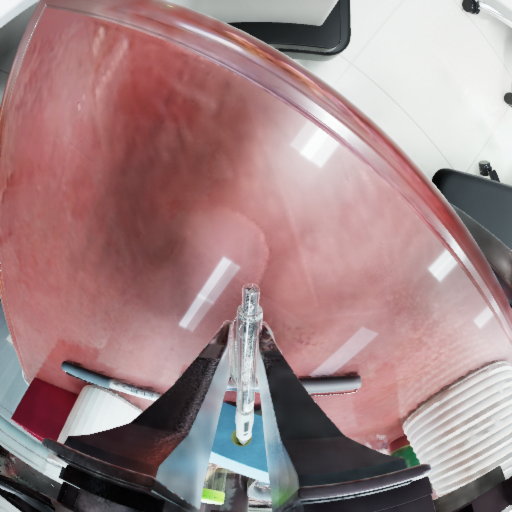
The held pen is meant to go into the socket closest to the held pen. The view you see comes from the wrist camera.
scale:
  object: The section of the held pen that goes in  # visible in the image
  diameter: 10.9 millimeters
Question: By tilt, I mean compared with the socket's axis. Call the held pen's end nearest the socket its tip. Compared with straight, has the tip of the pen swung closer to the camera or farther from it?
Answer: closer

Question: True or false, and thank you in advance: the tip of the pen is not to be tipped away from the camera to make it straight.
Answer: False

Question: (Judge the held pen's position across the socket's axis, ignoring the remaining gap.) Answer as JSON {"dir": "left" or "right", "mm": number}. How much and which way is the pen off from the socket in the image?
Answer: {"dir": "right", "mm": 1.8}

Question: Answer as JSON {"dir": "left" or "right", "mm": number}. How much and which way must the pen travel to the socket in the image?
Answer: {"dir": "left", "mm": 1.8}

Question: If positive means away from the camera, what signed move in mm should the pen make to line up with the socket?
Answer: +7.0 mm

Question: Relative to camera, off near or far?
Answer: Near
